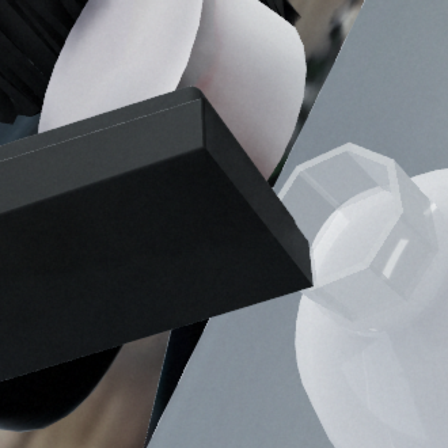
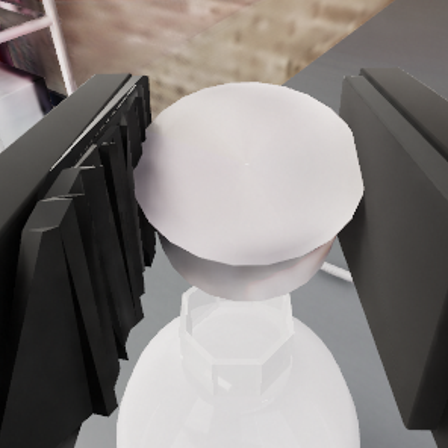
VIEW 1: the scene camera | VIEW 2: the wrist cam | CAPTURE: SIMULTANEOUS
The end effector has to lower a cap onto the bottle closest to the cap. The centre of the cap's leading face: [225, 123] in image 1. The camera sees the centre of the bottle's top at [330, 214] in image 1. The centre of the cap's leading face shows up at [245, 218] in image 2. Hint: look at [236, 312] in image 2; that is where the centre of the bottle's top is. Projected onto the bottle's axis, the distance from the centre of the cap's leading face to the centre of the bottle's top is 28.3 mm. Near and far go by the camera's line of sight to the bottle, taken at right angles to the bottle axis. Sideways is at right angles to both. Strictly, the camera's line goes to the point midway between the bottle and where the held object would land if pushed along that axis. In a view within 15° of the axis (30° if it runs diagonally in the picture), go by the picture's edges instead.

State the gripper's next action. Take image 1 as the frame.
Tilt the cap's tail end 13° up in the image and 8° towards the camera, pivoting on its leading end. Shift the cap 1.7 mm away from the camera. Then push it straight on.
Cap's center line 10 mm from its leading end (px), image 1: [160, 89]
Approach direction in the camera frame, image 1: [0.42, 0.37, 0.83]
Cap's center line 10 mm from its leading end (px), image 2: [246, 185]
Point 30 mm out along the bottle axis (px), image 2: [235, 212]
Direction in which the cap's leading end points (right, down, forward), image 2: [0.04, 0.57, 0.82]
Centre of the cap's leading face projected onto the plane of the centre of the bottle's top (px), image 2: [244, 311]
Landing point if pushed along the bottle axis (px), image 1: [333, 222]
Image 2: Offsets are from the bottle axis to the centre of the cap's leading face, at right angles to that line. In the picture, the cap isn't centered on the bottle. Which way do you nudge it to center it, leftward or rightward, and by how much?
Leftward, 1.8 mm
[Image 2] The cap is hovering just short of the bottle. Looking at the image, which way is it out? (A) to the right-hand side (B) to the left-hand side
A
